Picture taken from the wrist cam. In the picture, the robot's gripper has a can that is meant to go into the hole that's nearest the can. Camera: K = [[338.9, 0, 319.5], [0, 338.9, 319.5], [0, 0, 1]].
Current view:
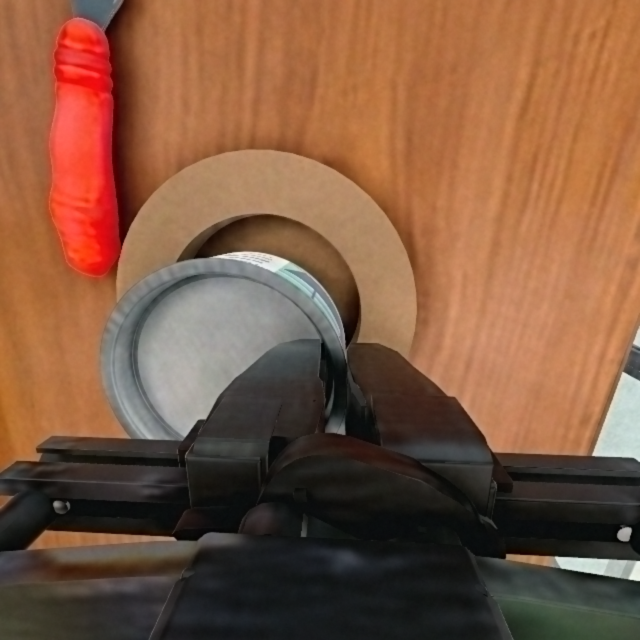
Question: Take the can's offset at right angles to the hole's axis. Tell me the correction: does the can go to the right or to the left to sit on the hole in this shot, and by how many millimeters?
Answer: To the right, 3.5 millimeters
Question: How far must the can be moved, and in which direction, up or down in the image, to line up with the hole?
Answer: 10.1 mm up
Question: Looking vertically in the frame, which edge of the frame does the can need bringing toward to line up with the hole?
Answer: The top edge
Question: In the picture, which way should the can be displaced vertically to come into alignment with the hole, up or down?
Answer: Up
